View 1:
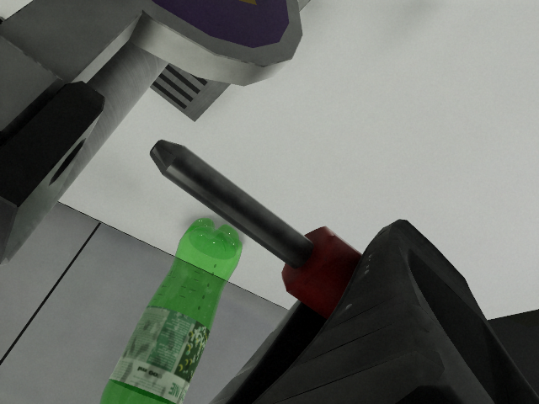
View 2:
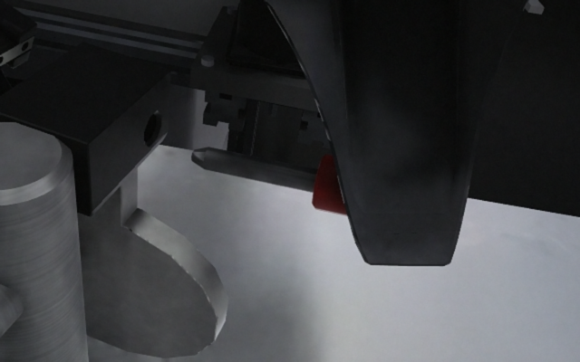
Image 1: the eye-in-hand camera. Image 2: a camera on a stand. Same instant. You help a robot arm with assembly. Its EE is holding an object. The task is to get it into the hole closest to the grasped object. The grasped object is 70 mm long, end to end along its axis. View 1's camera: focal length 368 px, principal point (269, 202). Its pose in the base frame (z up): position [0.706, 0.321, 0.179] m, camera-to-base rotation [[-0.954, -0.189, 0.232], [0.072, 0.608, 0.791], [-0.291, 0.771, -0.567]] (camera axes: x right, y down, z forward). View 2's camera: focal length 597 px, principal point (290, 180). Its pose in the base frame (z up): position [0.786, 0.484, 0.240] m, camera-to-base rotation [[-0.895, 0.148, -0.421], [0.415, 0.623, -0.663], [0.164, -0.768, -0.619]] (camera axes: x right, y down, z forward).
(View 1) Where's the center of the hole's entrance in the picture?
(65, 160)
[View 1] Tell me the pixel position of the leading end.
(154, 145)
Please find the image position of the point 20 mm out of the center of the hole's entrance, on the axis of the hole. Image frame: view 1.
(171, 226)
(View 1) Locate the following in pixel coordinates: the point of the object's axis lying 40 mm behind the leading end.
(325, 271)
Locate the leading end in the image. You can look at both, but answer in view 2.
(192, 155)
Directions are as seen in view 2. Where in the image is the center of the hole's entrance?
(151, 128)
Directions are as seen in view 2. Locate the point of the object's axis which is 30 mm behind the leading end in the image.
(302, 178)
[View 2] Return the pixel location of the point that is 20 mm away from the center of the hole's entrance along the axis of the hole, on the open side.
(224, 153)
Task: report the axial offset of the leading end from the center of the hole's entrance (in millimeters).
9 mm
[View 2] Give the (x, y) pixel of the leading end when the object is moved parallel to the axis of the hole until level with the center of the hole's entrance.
(160, 144)
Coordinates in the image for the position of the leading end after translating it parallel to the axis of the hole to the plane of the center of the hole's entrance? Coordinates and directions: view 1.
(103, 110)
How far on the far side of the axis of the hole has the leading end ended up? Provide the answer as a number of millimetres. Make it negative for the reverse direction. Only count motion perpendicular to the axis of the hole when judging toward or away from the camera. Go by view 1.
0
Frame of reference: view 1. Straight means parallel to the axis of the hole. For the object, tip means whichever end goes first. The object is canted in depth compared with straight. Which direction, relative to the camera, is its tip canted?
Away from the camera
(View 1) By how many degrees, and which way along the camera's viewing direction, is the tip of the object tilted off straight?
7° away from the camera
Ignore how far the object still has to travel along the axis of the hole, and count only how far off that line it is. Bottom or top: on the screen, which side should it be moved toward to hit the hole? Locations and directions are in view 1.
bottom
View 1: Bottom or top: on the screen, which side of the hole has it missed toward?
top
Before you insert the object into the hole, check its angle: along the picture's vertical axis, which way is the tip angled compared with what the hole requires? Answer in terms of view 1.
Up
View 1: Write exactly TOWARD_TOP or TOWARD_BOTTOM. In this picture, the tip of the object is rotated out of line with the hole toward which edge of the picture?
TOWARD_TOP
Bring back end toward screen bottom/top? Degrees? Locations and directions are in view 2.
Toward screen bottom, 7°
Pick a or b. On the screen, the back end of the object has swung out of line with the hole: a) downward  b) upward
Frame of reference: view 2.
b
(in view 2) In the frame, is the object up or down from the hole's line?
It's down from the line in the frame.
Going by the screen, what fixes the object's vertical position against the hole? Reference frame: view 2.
Bring it higher
